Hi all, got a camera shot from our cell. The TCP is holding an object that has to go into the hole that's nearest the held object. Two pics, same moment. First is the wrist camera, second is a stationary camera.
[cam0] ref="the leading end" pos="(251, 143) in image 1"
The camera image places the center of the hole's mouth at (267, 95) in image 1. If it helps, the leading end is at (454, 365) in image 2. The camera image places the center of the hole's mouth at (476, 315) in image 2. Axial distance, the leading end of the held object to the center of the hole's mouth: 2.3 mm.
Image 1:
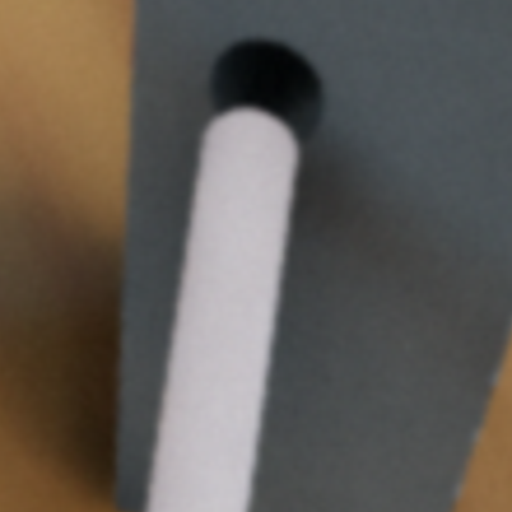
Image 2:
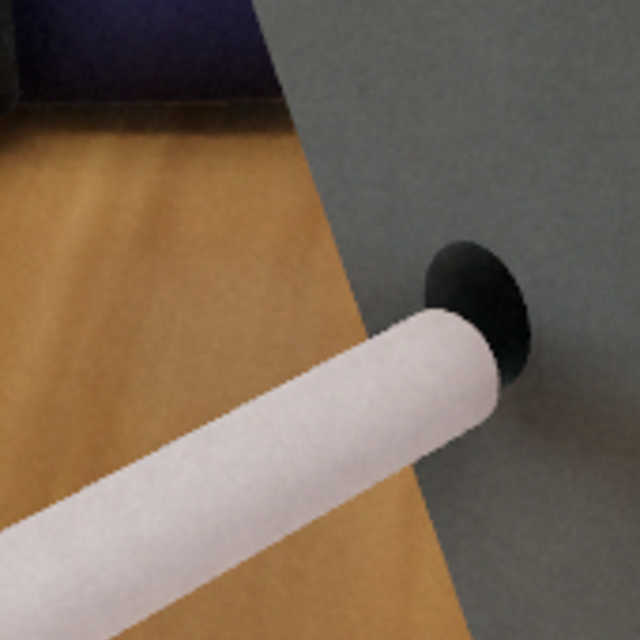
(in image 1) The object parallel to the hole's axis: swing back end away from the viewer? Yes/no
no
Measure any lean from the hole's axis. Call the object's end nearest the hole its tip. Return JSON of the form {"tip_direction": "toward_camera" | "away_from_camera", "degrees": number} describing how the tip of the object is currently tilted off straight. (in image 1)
{"tip_direction": "toward_camera", "degrees": 5}
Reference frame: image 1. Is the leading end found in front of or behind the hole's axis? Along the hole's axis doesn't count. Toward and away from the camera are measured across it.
behind
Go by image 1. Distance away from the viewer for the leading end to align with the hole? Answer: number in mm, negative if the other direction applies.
-2.3
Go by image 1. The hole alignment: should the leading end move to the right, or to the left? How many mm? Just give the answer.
right, 0.2 mm
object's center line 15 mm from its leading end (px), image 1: (225, 316)
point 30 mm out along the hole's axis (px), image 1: (176, 415)
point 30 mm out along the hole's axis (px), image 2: (49, 470)
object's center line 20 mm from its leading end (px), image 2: (213, 498)
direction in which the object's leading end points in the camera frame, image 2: [0.67, -0.36, 0.65]
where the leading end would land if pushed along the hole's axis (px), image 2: (483, 354)
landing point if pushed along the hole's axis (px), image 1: (257, 120)
